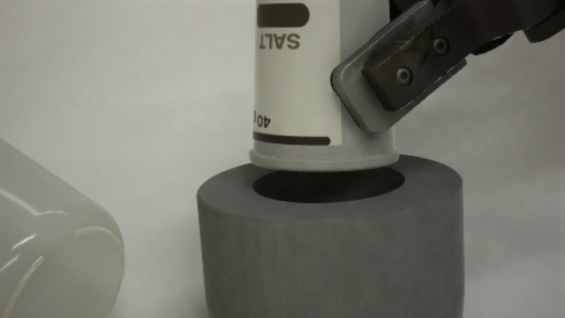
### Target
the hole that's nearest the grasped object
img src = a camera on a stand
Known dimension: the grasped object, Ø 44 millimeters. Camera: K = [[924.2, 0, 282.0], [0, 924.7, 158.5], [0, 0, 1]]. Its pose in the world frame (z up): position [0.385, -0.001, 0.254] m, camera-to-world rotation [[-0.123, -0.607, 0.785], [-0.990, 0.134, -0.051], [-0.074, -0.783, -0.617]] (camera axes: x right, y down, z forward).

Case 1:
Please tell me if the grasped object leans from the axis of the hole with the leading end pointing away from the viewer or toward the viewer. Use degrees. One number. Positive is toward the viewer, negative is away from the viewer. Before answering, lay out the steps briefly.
If it were straight, the grasped object would be seen about 76° from end-on
It's seen about 82° from end-on
Its back end leans 82 - 76 = 6° away from the viewer, so its leading end points toward the viewer
Answer: 6
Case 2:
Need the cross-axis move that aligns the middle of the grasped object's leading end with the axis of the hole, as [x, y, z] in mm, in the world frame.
[-0.2, -1.1, 0.0]
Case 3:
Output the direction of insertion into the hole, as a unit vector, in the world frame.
[-0.42, 0.06, -0.91]
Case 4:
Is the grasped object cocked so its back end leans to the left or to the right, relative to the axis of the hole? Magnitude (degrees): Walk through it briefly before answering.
Leading end at x=323, y=161
30 mm back along its center line: x=323, y=59
If it were straight, that would be at x=318, y=60
The difference has a component of 5.8 px to the right
At about 3.47 px/mm, that's 5.8 / 3.47 = 1.7 mm
Its back end leans asin(1.7 / 30) = 3° that way, so its leading end points to the left
Answer: Right, 3 degrees
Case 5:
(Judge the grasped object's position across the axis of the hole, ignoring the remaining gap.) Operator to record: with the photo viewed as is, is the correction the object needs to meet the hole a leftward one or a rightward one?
Rightward
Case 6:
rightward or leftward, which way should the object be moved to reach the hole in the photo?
rightward
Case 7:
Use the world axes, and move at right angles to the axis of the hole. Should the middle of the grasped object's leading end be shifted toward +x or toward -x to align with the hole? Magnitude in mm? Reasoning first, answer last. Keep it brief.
Move to the right ≈ 1.1 mm, along [-0.13, -0.99, 0.00]
Move away from the viewer ≈ -0.1 mm, along [0.90, -0.11, -0.42]
x: 1.1 × -0.13 + -0.1 × 0.9 = -0.2 mm
Answer: -x, 0.2 mm
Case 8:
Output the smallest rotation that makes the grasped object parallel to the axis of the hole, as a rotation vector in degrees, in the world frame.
[-4, -5, 1]
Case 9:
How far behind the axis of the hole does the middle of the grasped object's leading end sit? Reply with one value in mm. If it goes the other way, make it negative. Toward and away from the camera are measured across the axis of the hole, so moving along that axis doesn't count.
0.1
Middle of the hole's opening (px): x=328, y=181
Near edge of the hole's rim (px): x=329, y=202
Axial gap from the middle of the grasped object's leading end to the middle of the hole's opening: 6.2 mm
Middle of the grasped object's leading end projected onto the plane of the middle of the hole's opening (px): x=324, y=181
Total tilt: 6 degrees
